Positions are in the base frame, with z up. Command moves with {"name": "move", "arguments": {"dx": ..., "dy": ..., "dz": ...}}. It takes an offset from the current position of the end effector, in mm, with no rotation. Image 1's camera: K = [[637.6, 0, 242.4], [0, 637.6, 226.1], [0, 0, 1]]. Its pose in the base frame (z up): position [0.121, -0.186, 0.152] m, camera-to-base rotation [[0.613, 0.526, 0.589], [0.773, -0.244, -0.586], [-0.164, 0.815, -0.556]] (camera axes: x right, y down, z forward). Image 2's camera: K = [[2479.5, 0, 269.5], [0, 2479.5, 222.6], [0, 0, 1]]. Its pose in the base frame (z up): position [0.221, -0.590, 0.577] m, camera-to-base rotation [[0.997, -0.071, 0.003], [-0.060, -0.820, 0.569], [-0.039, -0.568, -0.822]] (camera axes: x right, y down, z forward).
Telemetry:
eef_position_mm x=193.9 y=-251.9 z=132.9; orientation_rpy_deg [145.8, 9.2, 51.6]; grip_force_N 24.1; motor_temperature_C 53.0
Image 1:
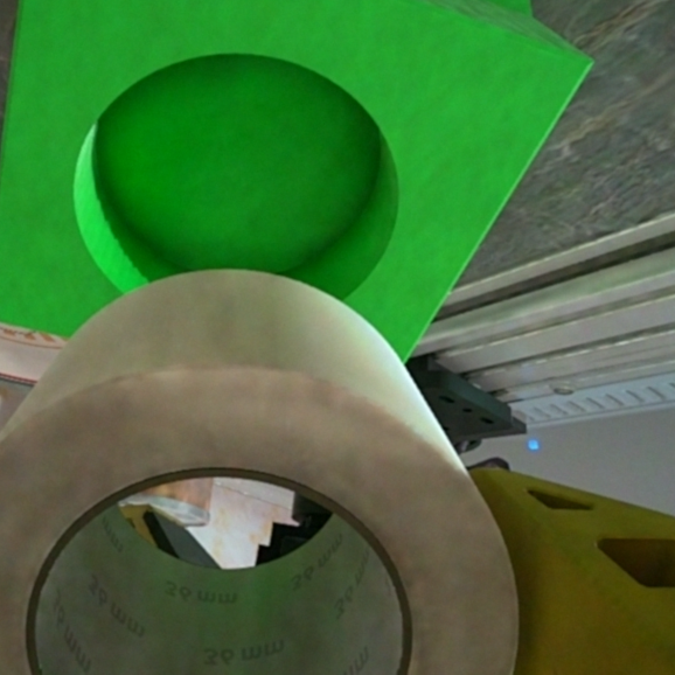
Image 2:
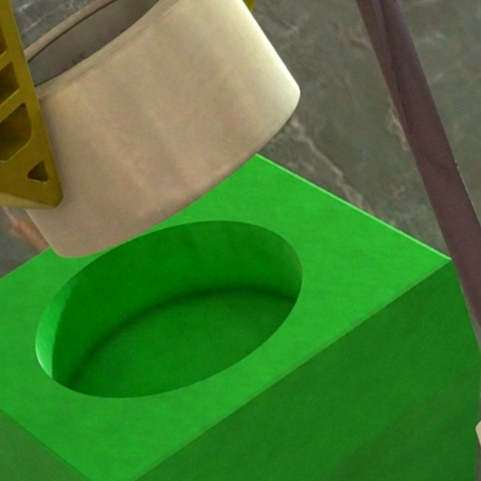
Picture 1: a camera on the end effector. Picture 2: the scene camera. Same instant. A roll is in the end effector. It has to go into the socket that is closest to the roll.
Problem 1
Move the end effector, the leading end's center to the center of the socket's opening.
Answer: {"name": "move", "arguments": {"dx": -5.7, "dy": -4.5, "dz": -49.3}}
